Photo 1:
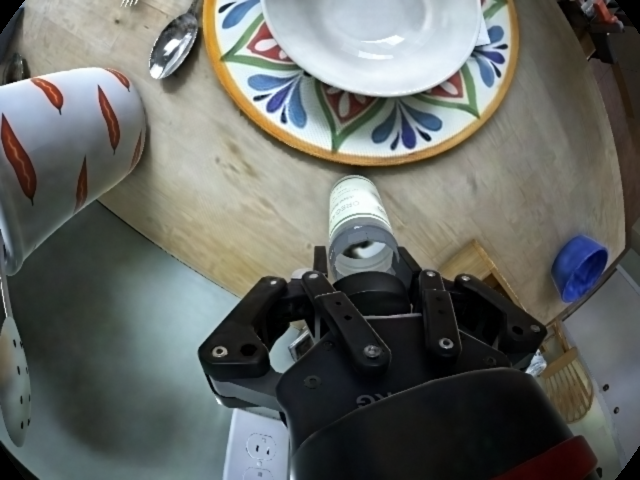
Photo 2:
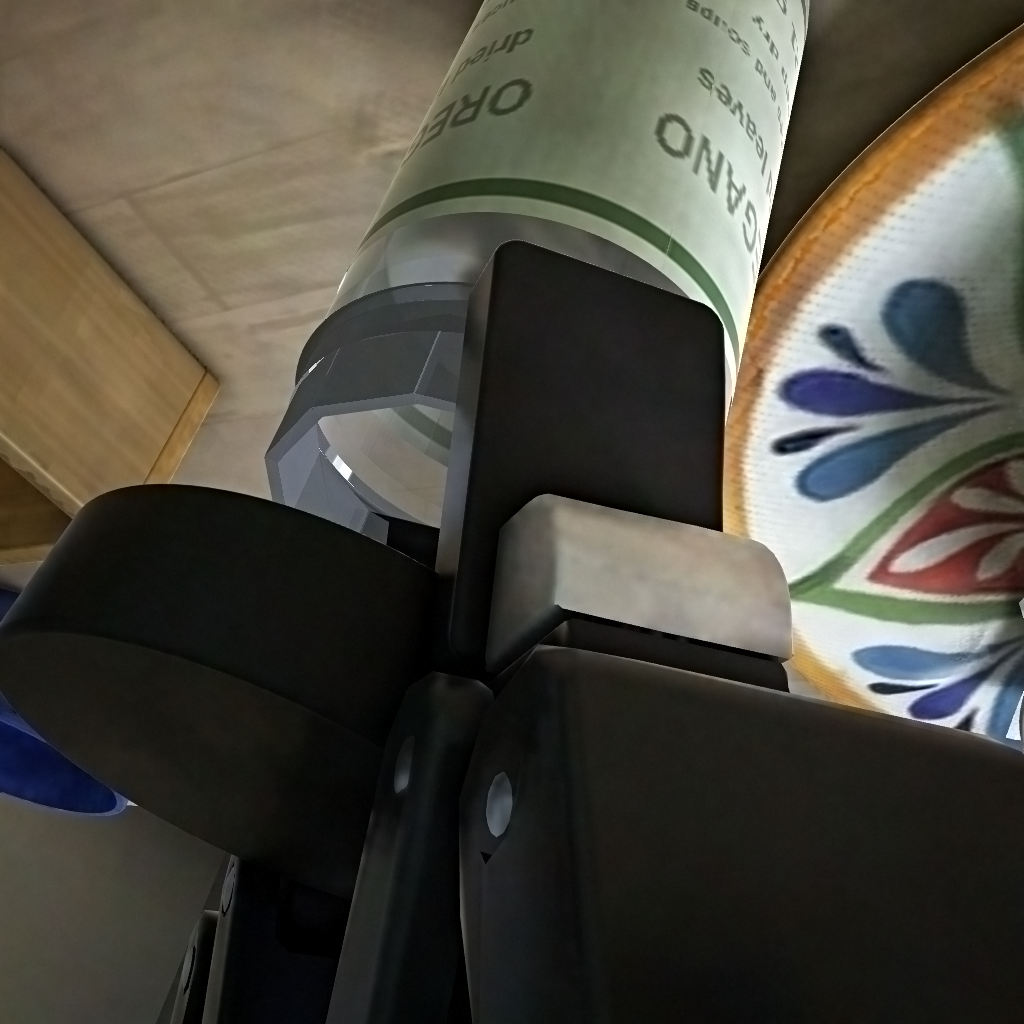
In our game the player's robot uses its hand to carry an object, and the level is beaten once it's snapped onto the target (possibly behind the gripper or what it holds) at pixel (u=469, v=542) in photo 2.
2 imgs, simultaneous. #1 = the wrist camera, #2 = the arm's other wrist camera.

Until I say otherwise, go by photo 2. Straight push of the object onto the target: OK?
Not yet. Tilt the object's rear end 5° right, pivoting on its leading end. Move the object 9.0 mm right and 3.0 mm away from the camera. Then slide it straight on.
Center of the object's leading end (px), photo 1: [365, 300]
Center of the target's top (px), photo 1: [366, 268]
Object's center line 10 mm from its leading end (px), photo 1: [367, 314]
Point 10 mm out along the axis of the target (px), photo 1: [368, 279]
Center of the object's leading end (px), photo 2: [326, 659]
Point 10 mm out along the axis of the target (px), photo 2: [441, 624]
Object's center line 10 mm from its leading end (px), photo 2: [277, 757]
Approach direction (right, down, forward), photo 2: [0.25, -0.79, 0.56]
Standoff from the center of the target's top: 18.9 mm
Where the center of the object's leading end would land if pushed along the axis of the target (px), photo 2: [391, 497]
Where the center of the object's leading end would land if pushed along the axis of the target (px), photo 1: [362, 279]
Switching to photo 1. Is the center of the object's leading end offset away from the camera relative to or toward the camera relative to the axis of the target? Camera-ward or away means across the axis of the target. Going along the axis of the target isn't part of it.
Away
